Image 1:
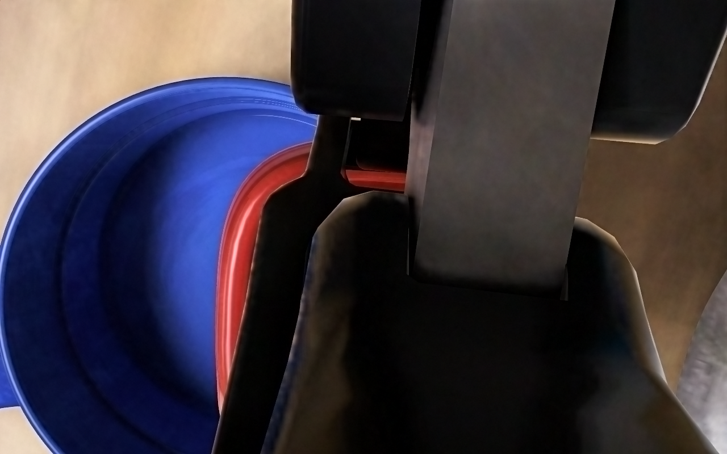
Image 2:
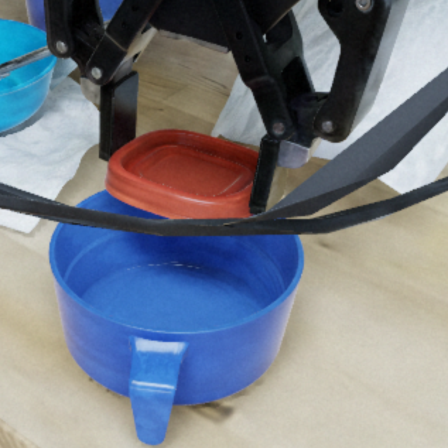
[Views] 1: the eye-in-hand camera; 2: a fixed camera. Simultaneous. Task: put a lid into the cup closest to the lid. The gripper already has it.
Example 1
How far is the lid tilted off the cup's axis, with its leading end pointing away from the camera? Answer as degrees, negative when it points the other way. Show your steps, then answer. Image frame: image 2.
If it were straight, the lid would be seen about 57° from end-on
It's seen about 64° from end-on
Its tail end leans 64 - 57 = 7° further from the camera, so its leading end points nearer to the camera
Final answer: -7
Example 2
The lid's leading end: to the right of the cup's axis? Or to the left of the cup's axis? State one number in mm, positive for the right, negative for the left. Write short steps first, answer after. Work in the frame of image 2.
Leading end at (190, 187), cup at (174, 246)
Gap along the axis ≈ 9.1 mm
Pushed straight in, it lands at (189, 203)
Its miss has a component of 12.8 px to the right
Scale that way ≈ 2.3 px/mm
Offset = 12.8 / 2.3 = 5.6 mm
Final answer: 5.6
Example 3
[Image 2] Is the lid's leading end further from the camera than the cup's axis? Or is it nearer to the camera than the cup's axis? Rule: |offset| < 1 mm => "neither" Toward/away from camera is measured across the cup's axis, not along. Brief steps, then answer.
Image 2: leading end at (190, 187), cup at (174, 246)
Image 1: leading end at (376, 309), cup at (232, 321)
Let g be the gap along the axis, d the offset away from image 2's camera, and s the offset to the right in image 2
s ≈ 5.6 mm
In image 2 it looks 26.7 mm out along the axis: 0.8 g + 0.61 d - 0.01 s = 26.7
In image 1 it looks -16.5 mm out along the axis: 0.35 g - 0.72 d + 0.6 s = -16.5
Solving: g = 9.1 mm, d = 32.0 mm
Final answer: further
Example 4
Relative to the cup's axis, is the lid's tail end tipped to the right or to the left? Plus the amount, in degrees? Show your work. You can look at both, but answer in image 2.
Leading end at (190, 187)
10 mm back along its center line: (194, 166)
If it were straight, that would be at (192, 167)
The difference has a component of 2.1 px to the right
At about 2.3 px/mm, that's 2.1 / 2.3 = 0.9 mm
Its tail end leans asin(0.9 / 10) = 5° that way, so its leading end points to the left
Final answer: right, 5 degrees
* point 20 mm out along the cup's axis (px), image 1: (214, 352)
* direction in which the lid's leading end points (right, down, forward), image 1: [-0.13, -0.23, 0.96]
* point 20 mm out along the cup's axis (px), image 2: (176, 207)
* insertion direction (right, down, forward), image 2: [0.03, 0.76, 0.64]
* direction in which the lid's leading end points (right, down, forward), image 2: [-0.07, 0.83, 0.56]
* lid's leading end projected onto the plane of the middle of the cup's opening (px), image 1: (376, 297)
